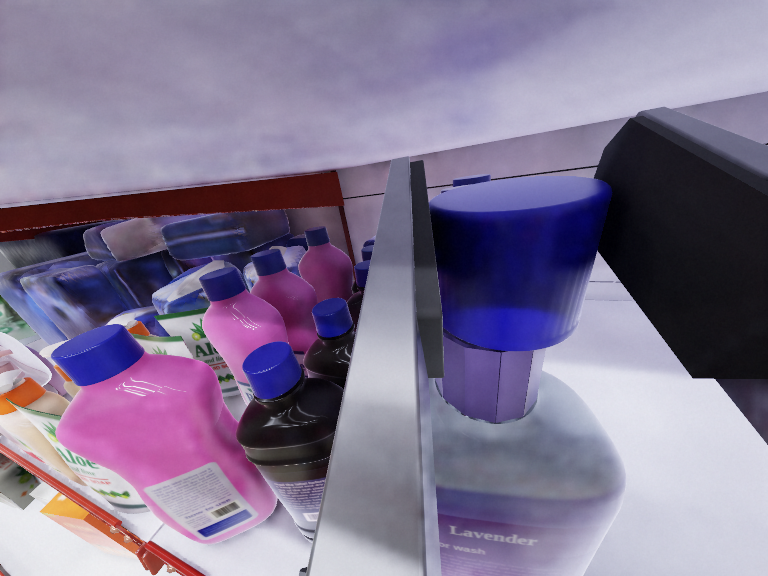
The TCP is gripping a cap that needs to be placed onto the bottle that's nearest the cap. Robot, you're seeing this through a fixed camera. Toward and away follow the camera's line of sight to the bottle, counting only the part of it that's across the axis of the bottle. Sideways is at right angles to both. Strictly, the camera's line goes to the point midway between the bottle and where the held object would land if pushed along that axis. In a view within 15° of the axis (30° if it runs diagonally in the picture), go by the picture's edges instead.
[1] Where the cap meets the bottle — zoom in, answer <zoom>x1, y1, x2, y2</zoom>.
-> <zoom>350, 190, 620, 460</zoom>
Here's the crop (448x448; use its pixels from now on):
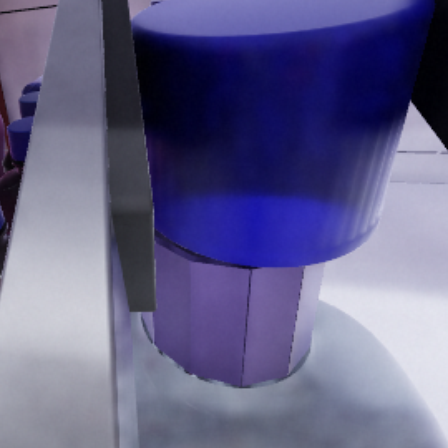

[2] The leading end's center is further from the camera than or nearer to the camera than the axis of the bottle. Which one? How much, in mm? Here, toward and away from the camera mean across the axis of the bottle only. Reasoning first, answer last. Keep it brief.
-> Leading end at (245, 190), bottle at (223, 208)
Gap along the axis ≈ 3.2 mm
Pushed straight on, it lands at (244, 205)
Its miss has a component of 5.2 px further from the camera
Scale that way ≈ 2.9 px/mm
Offset = 5.2 / 2.9 = 1.8 mm
=> Further, 1.8 mm

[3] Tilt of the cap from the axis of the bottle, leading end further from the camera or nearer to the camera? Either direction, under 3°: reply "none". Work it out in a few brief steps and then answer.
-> Leading end at (245, 190)
30 mm back along its center line: (257, 23)
If it were straight, that would be at (256, 20)
The difference has a component of 2.2 px nearer to the camera
At about 1.14 px/mm, that's 2.2 / 1.14 = 1.9 mm
Its top leans asin(1.9 / 30) = 4° that way, so its leading end points further from the camera
=> Further
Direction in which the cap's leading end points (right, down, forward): [0.17, 0.86, 0.48]
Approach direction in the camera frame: [0.15, 0.89, 0.43]
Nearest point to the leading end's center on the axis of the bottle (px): (224, 193)
